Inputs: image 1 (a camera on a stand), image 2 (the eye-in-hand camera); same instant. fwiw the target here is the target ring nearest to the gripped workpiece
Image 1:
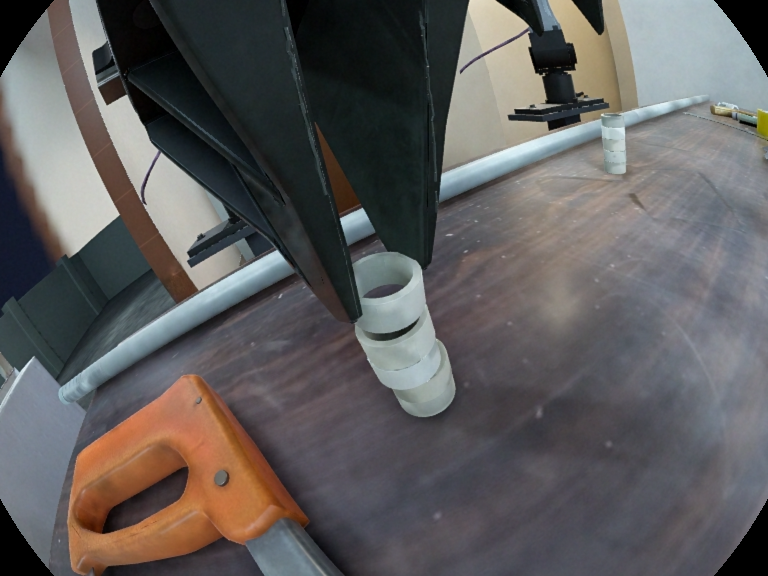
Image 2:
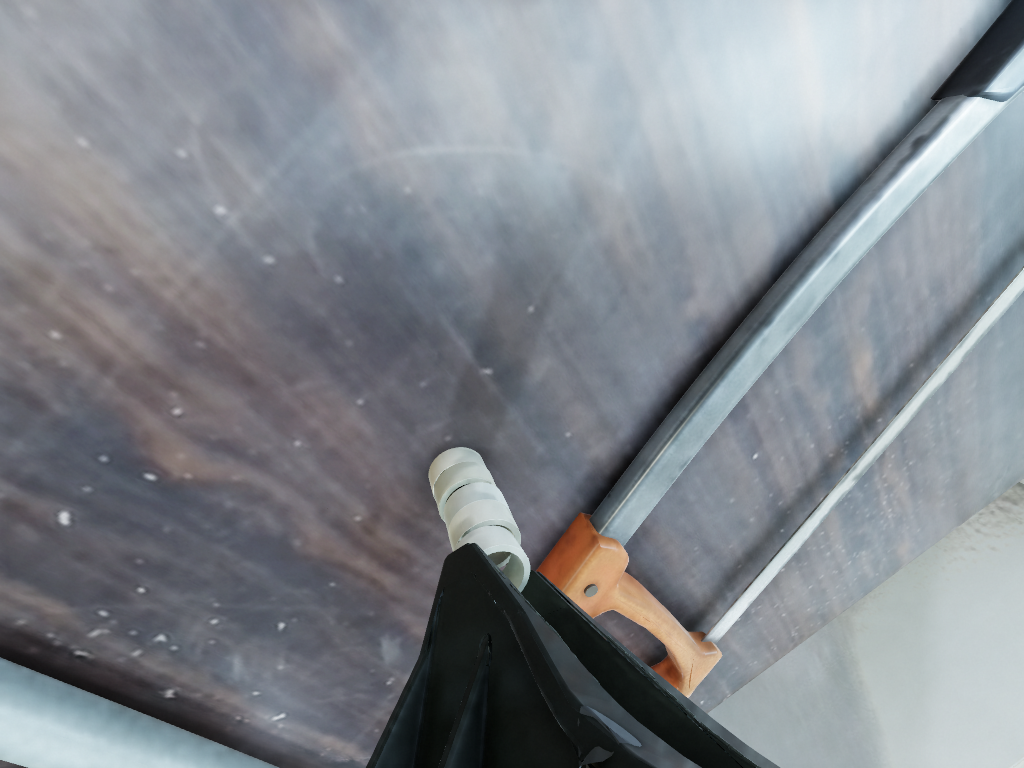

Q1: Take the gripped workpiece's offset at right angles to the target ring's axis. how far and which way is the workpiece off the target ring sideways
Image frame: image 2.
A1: 2 mm left
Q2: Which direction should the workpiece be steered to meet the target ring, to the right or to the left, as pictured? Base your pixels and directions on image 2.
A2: It should be steered to the right.
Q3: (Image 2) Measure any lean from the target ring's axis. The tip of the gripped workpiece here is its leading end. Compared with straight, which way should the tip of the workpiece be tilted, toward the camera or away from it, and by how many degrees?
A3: Toward the camera, 7.3°
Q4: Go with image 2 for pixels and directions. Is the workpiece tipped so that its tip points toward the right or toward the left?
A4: Its tip points toward the left.
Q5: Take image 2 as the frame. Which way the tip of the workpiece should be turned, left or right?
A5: It should be turned to the right.
